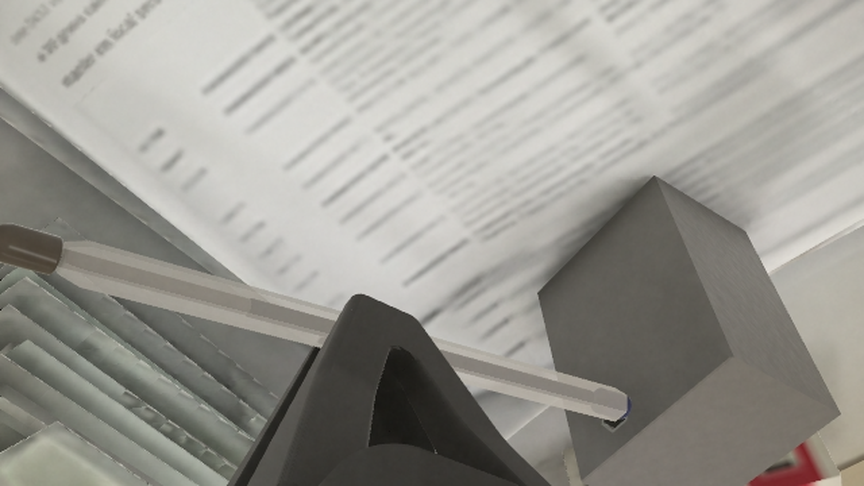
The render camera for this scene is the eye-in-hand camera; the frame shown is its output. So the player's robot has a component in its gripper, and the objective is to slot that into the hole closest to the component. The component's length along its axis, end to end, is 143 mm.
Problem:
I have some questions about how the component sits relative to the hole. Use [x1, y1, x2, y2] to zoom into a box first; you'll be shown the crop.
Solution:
[470, 196, 760, 486]
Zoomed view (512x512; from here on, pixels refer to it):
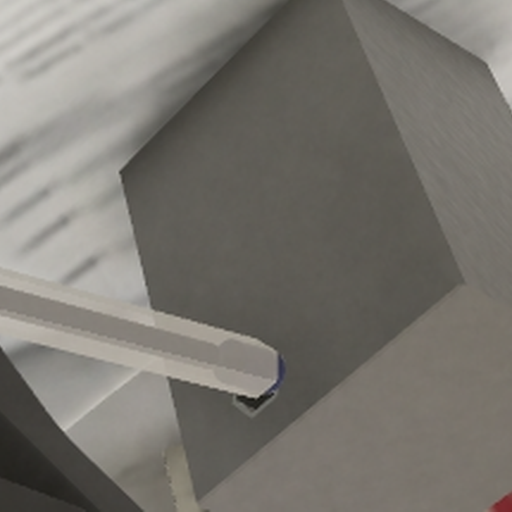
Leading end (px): (269, 371)
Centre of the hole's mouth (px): (256, 382)
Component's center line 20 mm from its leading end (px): (162, 343)
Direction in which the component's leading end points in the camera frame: [0.78, 0.27, 0.57]
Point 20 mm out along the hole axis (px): (148, 331)
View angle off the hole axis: 52.0°
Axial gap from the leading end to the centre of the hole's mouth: 9.2 mm
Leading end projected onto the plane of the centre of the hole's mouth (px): (319, 395)
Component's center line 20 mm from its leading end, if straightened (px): (153, 317)
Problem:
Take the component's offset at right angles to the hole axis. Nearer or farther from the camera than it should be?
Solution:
nearer
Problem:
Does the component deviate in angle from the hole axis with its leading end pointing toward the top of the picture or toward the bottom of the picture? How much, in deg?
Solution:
Up, 7.2°
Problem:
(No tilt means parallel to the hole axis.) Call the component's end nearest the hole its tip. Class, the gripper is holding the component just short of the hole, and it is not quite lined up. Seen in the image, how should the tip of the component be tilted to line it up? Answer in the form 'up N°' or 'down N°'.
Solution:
down 7.2°
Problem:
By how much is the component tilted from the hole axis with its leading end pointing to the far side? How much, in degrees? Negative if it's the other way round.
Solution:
10.0
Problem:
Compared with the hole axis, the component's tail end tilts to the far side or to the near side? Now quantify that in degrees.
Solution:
Near side, 10.0°
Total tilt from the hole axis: 12.3°
